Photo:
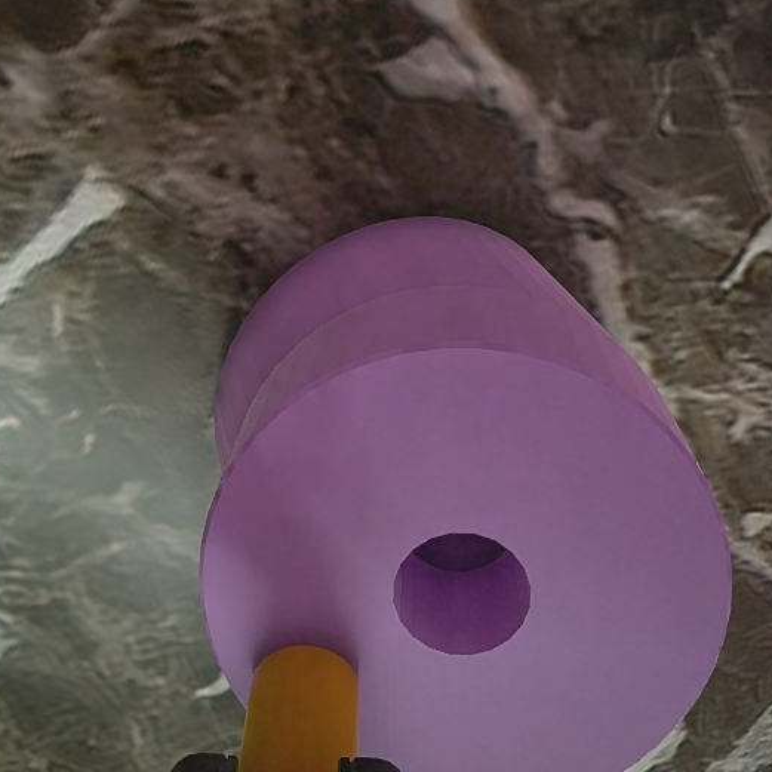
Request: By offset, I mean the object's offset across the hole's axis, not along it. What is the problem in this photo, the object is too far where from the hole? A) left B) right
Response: A
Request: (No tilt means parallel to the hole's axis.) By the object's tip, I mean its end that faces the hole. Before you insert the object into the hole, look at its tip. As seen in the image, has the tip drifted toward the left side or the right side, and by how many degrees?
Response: The left side, 3 degrees
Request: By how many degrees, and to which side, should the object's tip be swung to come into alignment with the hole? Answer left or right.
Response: 3 degrees, right
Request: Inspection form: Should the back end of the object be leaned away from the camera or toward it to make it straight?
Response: The back end should be leaned 6° toward the camera.
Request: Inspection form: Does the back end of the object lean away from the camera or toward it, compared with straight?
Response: The back end leans 6° away from the camera.
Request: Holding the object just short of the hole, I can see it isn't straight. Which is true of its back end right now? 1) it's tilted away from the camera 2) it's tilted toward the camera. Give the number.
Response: 1
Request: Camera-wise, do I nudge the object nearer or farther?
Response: nearer
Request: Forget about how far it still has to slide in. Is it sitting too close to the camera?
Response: No
